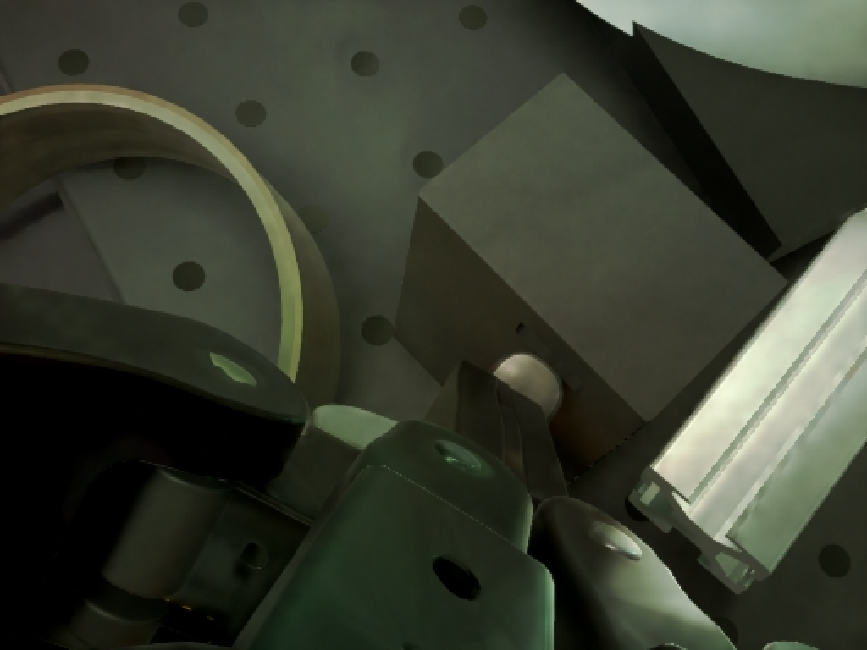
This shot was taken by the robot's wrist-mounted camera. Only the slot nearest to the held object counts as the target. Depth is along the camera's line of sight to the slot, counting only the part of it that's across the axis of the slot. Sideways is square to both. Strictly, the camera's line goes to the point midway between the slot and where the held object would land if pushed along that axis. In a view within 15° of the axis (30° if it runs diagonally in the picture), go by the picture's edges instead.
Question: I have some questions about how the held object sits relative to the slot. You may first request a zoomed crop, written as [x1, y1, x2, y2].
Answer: [480, 280, 650, 450]
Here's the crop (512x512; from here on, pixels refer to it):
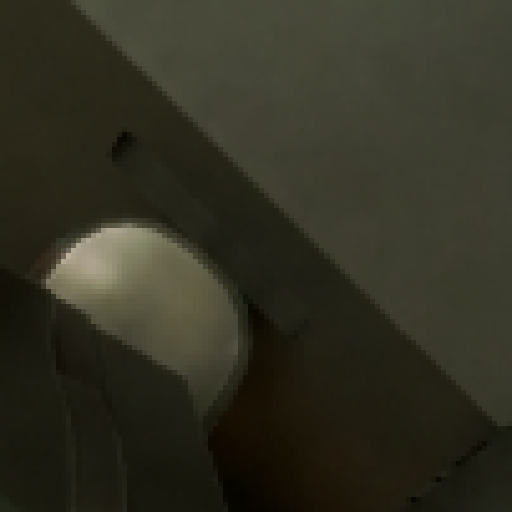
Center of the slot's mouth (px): (208, 235)
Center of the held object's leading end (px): (193, 251)
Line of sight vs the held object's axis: 70.3°
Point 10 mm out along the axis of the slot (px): (50, 383)
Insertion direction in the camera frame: [0.72, -0.63, 0.29]
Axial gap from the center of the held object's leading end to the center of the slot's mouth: 1.7 mm
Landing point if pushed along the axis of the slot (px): (219, 226)
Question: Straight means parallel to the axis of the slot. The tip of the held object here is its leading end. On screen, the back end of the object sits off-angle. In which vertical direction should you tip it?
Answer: Up
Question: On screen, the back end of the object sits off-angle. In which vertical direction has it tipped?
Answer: Down
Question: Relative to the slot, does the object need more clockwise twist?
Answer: No.
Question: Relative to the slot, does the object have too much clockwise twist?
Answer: Yes.
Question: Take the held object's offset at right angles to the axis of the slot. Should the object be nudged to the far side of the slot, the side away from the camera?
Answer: Yes
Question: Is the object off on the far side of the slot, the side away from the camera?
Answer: No
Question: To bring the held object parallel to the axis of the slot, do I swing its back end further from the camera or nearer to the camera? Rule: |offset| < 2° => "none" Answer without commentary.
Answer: none
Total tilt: 9.9°
